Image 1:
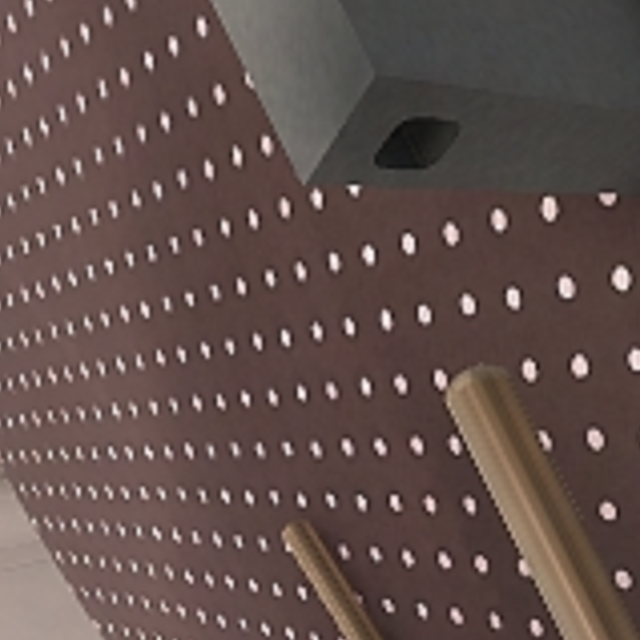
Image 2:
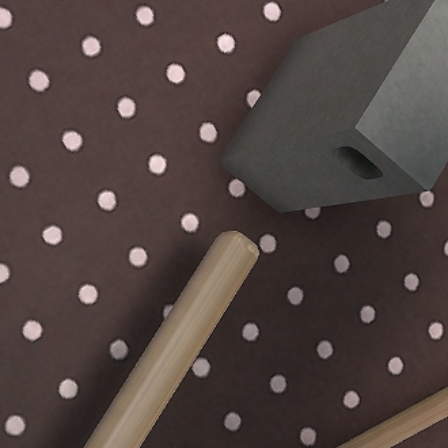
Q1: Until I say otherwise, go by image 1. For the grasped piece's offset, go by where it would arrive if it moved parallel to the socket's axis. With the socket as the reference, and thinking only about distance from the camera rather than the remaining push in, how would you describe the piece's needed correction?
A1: Closer to the camera

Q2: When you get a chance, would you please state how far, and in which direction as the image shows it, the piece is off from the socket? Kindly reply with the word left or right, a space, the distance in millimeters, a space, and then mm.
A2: left 6 mm

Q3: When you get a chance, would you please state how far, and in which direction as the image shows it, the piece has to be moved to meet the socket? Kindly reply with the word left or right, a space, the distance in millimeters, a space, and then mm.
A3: right 6 mm

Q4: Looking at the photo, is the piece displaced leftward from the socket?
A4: Yes
